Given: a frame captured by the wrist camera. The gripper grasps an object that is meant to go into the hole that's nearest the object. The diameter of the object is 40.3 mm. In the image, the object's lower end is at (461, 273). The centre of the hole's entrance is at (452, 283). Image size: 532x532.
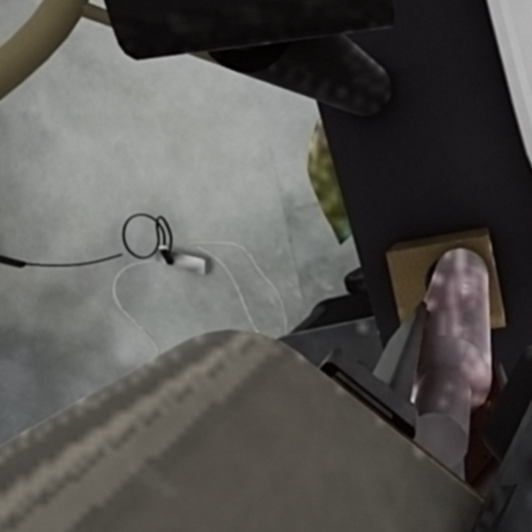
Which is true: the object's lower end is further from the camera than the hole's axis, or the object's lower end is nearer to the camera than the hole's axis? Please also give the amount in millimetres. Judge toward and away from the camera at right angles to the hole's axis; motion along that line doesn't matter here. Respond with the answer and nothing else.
Nearer, 11.8 mm

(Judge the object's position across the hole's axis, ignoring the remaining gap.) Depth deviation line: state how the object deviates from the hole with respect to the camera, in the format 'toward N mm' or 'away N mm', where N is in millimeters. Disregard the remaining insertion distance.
toward 11.8 mm

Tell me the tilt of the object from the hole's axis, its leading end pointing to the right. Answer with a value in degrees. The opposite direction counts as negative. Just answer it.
-2

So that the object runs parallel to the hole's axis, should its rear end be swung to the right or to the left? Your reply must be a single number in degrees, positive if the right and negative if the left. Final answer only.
-2

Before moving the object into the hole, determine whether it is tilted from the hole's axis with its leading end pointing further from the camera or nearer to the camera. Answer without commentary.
Nearer

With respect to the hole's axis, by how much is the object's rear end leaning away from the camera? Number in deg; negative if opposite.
3

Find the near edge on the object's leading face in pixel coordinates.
(467, 249)

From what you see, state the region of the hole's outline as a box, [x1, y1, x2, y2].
[426, 258, 478, 308]

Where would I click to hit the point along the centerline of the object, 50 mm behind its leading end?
(456, 305)

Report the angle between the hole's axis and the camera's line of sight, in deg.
22°

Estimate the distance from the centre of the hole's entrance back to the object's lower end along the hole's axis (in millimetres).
5.4 mm

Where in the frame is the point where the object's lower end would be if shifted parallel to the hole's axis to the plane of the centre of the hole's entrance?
(461, 271)

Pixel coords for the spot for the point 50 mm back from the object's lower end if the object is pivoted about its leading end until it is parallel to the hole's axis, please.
(455, 301)
